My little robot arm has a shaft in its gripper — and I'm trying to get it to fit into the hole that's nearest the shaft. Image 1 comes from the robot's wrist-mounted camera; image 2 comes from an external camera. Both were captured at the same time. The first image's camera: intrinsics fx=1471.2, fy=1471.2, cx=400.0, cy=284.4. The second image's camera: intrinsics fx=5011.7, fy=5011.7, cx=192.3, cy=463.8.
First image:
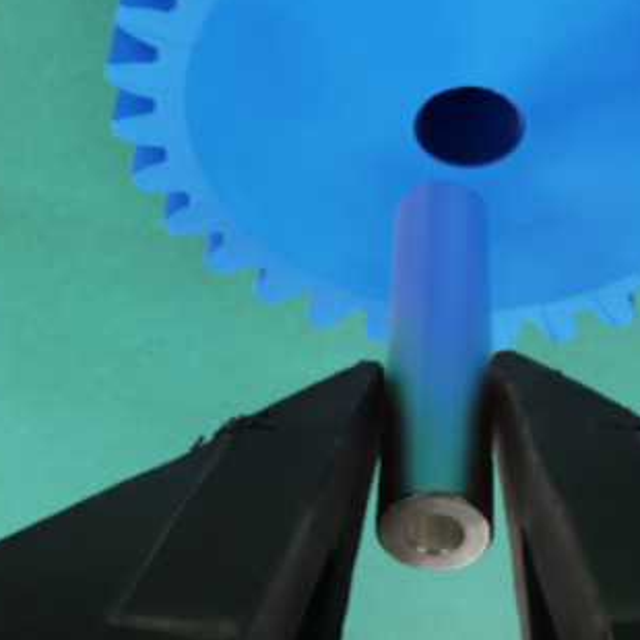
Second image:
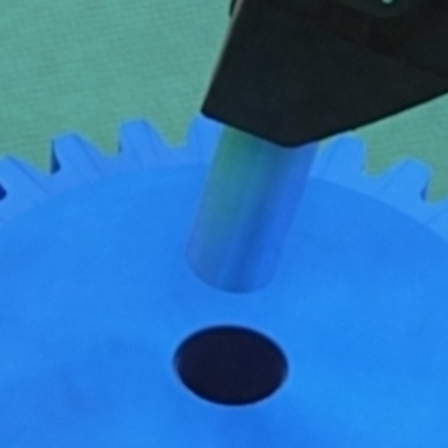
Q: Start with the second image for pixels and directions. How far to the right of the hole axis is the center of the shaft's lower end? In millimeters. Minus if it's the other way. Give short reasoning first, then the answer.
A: Leading end at (230, 260), hole at (230, 364)
Gap along the axis ≈ 14.8 mm
Pushed straight in, it lands at (221, 344)
Its miss has a component of 10.9 px to the left
Scale that way ≈ 7.79 px/mm
Offset = 10.9 / 7.79 = 1.4 mm
Answer: -1.4

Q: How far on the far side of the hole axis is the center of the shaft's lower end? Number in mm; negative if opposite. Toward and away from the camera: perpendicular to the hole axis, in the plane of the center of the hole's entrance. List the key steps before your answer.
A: The second image: leading end at (230, 260), hole at (230, 364)
The first image: leading end at (442, 216), hole at (469, 128)
Let g be the gap along the axis, d the offset away from the second image's camera, and s the offset to the right in the second image
s ≈ -1.4 mm
In the second image it looks 13.1 mm out along the axis: 0.72 g + 0.7 d = 13.1
In the first image it looks -3.4 mm across the axis (right is positive): -1.0 d - 0.08 s = -3.4
Solving: g = 14.8 mm, d = 3.5 mm
Answer: 3.5

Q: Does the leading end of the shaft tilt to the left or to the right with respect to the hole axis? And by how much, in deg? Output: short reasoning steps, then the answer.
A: Leading end at (230, 260)
10 mm back along its center line: (248, 205)
If it were straight, that would be at (235, 202)
The difference has a component of 12.6 px to the right
At about 7.99 px/mm, that's 12.6 / 7.99 = 1.6 mm
Its tail end leans asin(1.6 / 10) = 9° that way, so its leading end points to the left
Answer: left, 9°
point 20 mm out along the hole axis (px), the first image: (468, 237)
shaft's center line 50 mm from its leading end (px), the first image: (435, 509)
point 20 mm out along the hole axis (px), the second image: (242, 250)
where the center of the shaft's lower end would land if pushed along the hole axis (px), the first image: (444, 137)
